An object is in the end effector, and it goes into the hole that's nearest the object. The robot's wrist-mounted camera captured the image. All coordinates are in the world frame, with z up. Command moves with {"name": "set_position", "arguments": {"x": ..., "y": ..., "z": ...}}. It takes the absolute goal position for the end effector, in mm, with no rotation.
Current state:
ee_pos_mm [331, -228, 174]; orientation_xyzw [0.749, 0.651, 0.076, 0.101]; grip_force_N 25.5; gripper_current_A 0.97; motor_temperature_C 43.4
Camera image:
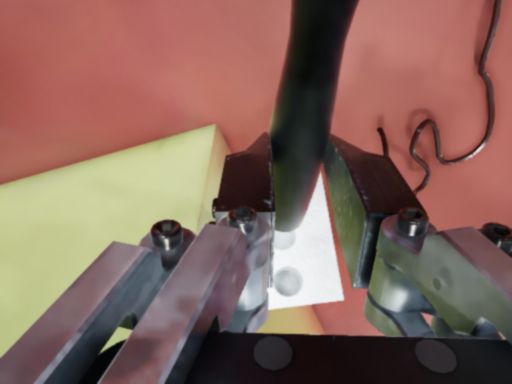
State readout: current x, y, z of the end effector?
[331, -228, 174]
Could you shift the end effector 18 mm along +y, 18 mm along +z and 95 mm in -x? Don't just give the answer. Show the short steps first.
Now at [331, -228, 174]
Move by [-95, 18, 18]
x: 331 - 95 = 236
y: -228 + 18 = -210
z: 174 + 18 = 192
Final answer: {"name": "set_position", "arguments": {"x": 236, "y": -210, "z": 192}}
